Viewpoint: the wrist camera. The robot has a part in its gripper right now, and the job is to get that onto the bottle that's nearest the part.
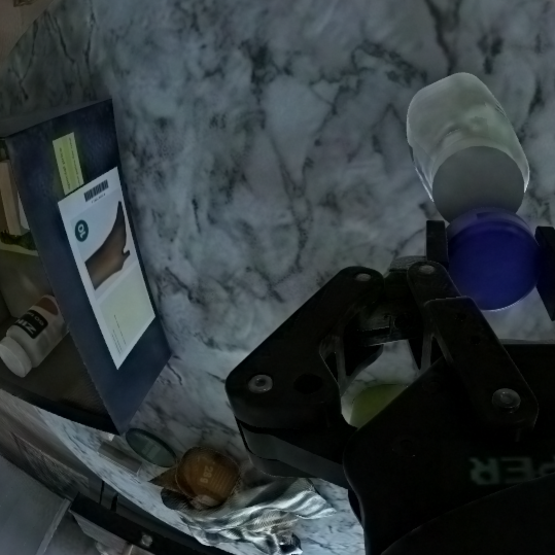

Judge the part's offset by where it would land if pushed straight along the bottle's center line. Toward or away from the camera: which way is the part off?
Away from the camera
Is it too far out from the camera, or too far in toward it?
Too far out from the camera, 25.1 mm.
